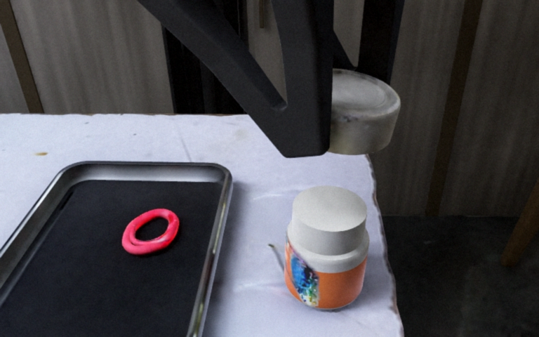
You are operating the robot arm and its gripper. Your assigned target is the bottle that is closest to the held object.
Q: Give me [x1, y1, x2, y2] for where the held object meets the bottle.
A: [230, 90, 430, 290]
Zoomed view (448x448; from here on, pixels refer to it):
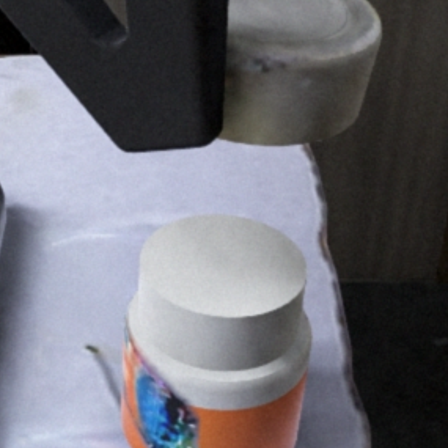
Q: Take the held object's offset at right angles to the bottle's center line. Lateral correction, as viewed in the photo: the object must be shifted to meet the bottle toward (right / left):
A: Left
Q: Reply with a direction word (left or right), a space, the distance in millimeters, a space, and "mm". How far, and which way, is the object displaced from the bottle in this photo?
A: right 0.9 mm
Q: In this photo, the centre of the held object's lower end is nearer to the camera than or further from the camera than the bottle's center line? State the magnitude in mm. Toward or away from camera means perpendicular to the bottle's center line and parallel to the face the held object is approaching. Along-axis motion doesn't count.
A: 1.7 mm further
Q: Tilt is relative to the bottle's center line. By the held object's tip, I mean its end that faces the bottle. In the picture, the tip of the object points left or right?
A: left
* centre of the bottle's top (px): x=222, y=262
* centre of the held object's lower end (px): x=239, y=84
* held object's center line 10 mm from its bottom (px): x=252, y=15
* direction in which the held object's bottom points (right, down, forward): [-0.09, 0.83, 0.55]
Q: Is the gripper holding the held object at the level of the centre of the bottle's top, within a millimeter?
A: no
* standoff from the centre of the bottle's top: 28.8 mm
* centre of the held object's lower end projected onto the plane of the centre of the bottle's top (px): x=229, y=256
